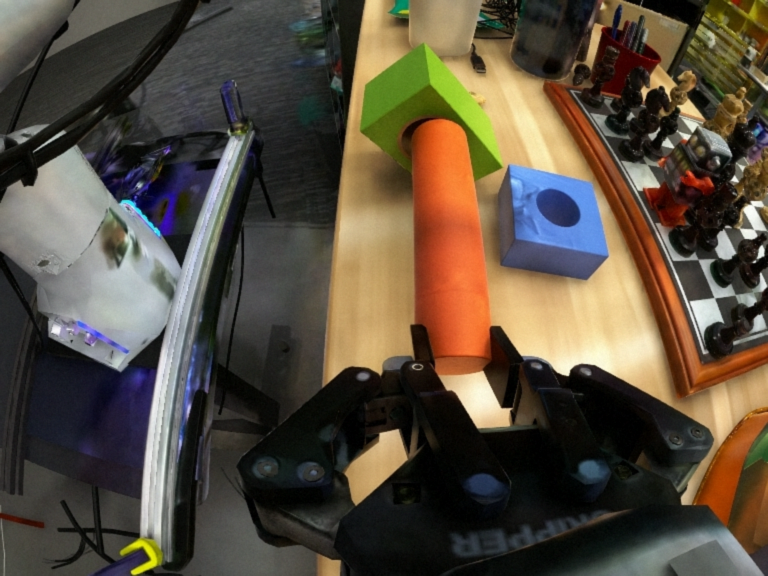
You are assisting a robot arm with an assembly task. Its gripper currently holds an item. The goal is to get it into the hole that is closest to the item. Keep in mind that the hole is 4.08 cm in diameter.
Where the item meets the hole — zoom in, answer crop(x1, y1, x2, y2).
crop(300, 50, 580, 330)
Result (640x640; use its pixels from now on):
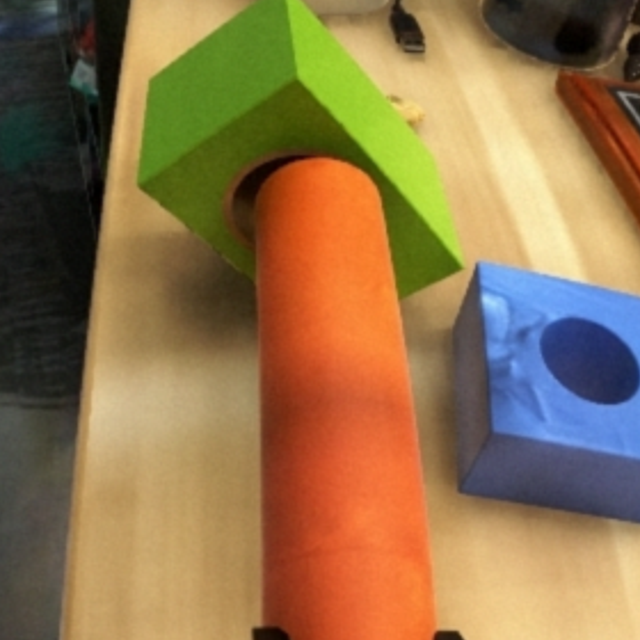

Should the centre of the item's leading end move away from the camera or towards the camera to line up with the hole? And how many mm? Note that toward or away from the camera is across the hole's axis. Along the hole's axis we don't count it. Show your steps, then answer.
Leading end at (317, 206), hole at (298, 208)
Gap along the axis ≈ 5.8 mm
Pushed straight in, it lands at (316, 194)
Its miss has a component of 13.1 px towards the camera
Scale that way ≈ 2.54 px/mm
Offset = 13.1 / 2.54 = 5.2 mm
So: 5.2 mm away

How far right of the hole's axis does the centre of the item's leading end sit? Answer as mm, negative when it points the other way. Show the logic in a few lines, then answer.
Leading end at (317, 206), hole at (298, 208)
Gap along the axis ≈ 5.8 mm
Pushed straight in, it lands at (316, 194)
Its miss has a component of 19.1 px right
Scale that way ≈ 3.34 px/mm
Offset = 19.1 / 3.34 = 5.7 mm
So: 5.7

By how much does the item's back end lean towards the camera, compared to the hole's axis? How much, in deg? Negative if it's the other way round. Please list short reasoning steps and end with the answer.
Leading end at (317, 206)
50 mm back along its center line: (330, 333)
If it were straight, that would be at (332, 330)
The difference has a component of 2.9 px away from the camera
At about 2.61 px/mm, that's 2.9 / 2.61 = 1.1 mm
Its back end leans asin(1.1 / 50) = 1° that way, so its leading end points towards the camera
So: -1

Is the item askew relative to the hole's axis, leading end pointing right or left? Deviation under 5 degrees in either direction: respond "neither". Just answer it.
neither

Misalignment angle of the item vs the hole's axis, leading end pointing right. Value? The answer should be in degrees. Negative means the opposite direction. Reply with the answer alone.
1

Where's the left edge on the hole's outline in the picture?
(231, 215)

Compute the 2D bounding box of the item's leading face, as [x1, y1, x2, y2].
[254, 157, 380, 250]

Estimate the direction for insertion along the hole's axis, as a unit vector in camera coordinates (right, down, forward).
[0.02, -0.89, 0.46]

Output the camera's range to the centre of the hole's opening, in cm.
25.9 cm

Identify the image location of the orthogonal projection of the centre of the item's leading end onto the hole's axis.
(300, 220)
